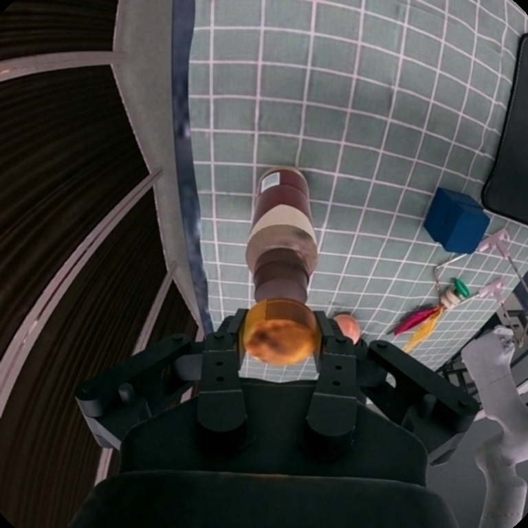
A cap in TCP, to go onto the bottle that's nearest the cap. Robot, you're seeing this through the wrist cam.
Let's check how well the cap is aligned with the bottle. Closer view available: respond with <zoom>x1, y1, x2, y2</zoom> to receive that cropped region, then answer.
<zoom>190, 220, 340, 370</zoom>
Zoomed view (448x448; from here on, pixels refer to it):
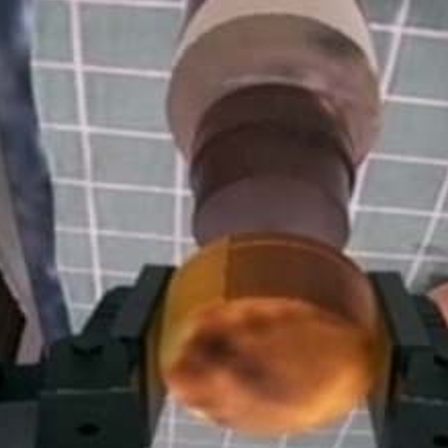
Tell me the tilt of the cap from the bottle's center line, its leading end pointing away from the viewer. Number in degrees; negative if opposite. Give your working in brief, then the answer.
Leading end at [270, 310]
10 mm back along its center line: [269, 348]
If it were straight, that would be at [269, 354]
The difference has a component of 5.0 px toward the viewer
At about 2.86 px/mm, that's 5.0 / 2.86 = 1.7 mm
Its tail end leans asin(1.7 / 10) = 10° that way, so its leading end points away from the viewer
=> +10
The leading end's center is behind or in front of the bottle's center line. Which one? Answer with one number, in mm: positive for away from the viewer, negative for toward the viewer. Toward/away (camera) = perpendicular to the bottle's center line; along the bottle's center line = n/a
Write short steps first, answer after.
Leading end at [270, 310], bottle at [271, 233]
Gap along the axis ≈ 22.5 mm
Pushed straight on, it lands at [271, 222]
Its miss has a component of 11.1 px toward the viewer
Scale that way ≈ 3.1 px/mm
Offset = 11.1 / 3.1 = 3.6 mm
=> -3.6
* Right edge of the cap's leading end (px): [373, 311]
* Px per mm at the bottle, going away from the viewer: 3.0
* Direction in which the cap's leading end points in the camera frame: [0.07, -0.52, 0.85]
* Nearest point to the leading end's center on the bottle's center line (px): [269, 320]
